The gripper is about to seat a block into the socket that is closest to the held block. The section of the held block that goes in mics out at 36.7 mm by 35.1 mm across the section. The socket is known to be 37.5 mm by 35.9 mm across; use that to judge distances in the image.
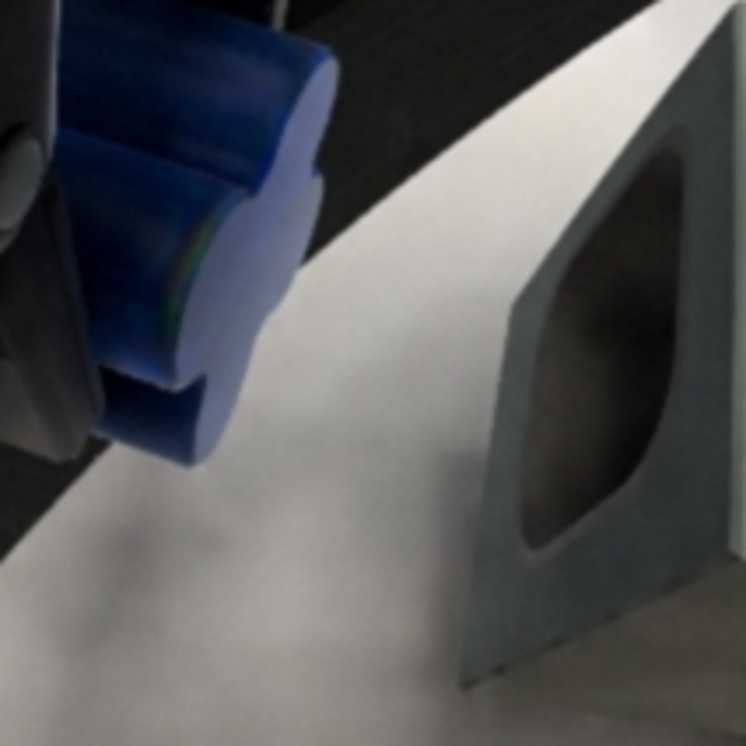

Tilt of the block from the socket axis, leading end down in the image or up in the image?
down
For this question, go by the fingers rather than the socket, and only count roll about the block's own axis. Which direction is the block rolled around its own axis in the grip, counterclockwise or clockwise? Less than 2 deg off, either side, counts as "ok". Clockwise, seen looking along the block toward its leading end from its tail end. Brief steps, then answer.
Across its leading end, its midline runs from [182, 428] to [332, 135]
Square in the fingers, that would run from [182, 427] to [331, 136]
So it's rolled about 1° clockwise
Answer: ok
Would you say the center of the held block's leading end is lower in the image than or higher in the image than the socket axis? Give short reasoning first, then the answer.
Leading end at [261, 265], socket at [594, 350]
Gap along the axis ≈ 34.3 mm
Pushed straight in, it lands at [585, 359]
Its miss has a component of 11.2 px down in the image
Scale that way ≈ 9.73 px/mm
Offset = 11.2 / 9.73 = 1.2 mm
Answer: lower
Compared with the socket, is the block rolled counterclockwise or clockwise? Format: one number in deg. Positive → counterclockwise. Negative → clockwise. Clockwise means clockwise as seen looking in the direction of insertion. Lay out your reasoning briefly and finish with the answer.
Across its leading end, its midline runs from [182, 428] to [332, 135]
Matched to the socket, that would run from [182, 427] to [331, 137]
So it's rolled about 1° clockwise
Answer: -1
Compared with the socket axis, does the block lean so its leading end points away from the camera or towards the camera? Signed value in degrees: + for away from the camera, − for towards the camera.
-9
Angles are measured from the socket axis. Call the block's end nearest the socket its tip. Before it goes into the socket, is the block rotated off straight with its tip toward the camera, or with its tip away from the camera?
It's rotated with its tip toward the camera.
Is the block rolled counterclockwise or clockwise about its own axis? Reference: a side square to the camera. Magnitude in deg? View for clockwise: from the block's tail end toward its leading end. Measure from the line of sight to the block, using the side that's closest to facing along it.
counterclockwise, 32 deg
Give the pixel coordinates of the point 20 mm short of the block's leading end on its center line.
[85, 206]
